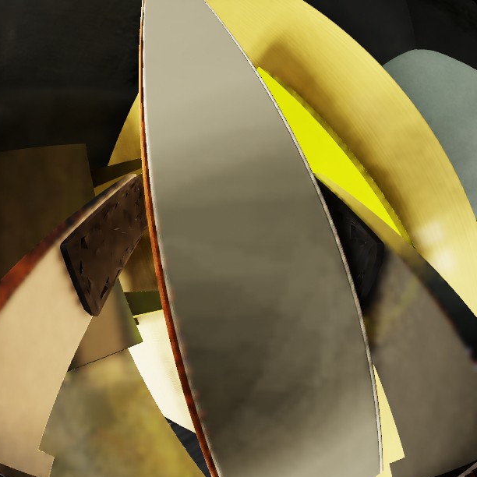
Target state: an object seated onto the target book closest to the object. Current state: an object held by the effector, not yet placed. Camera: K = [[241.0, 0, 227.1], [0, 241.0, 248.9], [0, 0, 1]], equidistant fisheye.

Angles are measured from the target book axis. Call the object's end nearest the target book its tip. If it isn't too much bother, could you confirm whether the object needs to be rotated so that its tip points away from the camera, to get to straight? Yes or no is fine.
Yes
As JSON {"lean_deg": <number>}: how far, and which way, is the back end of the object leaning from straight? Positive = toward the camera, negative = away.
{"lean_deg": -26}
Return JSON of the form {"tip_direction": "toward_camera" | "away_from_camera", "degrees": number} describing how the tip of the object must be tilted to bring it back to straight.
{"tip_direction": "away_from_camera", "degrees": 26}
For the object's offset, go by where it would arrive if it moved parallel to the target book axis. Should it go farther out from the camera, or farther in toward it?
Farther out from the camera, 10.4 mm.
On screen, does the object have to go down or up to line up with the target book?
Down
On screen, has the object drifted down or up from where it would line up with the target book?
Up
